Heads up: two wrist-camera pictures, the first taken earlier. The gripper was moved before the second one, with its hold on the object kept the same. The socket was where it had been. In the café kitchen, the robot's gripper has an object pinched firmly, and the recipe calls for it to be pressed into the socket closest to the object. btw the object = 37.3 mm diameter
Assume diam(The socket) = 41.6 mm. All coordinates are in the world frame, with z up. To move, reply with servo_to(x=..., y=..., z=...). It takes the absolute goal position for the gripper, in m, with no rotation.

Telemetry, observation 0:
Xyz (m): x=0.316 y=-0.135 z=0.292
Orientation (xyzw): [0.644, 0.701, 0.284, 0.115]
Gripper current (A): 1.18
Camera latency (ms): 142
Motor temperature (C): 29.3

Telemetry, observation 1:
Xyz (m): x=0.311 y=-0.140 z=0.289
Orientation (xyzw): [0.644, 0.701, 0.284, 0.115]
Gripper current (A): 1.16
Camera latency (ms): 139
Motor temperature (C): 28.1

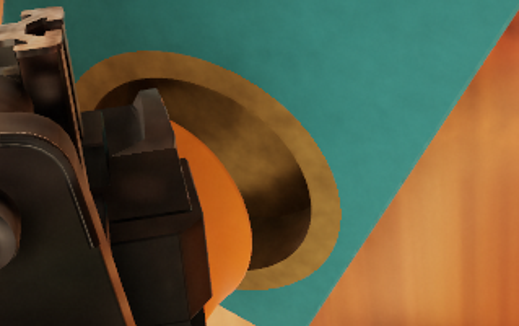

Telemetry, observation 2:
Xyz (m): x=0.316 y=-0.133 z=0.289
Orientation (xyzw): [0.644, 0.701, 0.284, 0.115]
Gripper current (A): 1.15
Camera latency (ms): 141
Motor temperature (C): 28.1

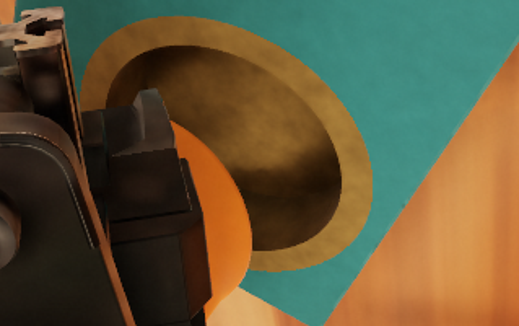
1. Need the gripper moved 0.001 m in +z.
servo_to(x=0.316, y=-0.133, z=0.290)
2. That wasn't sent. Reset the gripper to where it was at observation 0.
servo_to(x=0.316, y=-0.135, z=0.292)
